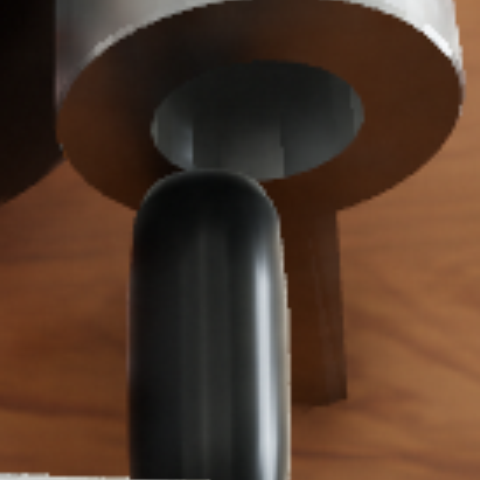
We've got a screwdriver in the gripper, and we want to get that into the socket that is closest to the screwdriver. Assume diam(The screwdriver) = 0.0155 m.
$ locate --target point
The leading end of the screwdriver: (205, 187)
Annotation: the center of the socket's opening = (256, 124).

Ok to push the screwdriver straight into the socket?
Not yet. Swing the screwdriver's rear end 2° to the right and 2° nearer to the camera, pivoting on its leading end. Shift the screwdriver 5.4 mm to the right and 8.6 mm nearer to the camera. Then guide it straight in.
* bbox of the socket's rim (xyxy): [150, 60, 363, 181]
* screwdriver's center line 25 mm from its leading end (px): (207, 417)
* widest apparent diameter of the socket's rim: 213 px
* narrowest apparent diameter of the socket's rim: 120 px
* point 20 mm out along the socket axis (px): (269, 309)
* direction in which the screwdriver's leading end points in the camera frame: [0.04, -0.91, 0.40]
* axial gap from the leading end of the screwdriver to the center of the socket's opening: 1.2 mm
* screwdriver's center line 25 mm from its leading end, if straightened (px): (217, 413)
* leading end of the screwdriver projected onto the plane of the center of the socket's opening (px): (204, 177)
